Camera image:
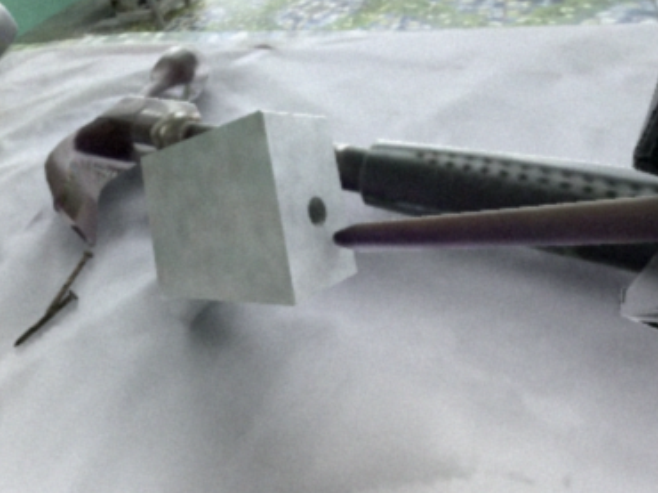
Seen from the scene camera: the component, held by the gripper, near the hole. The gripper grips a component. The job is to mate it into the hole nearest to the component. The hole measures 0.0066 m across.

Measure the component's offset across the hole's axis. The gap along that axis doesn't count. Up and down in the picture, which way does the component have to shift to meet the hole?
Up

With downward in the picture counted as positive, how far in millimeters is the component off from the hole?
+6.2 mm

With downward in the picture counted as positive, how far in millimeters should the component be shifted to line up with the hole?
-6.2 mm

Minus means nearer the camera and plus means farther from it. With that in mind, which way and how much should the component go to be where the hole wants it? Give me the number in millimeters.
-4.1 mm

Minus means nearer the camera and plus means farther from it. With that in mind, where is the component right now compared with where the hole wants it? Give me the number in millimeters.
+4.1 mm

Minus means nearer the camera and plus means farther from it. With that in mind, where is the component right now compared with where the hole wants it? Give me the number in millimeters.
+4.1 mm
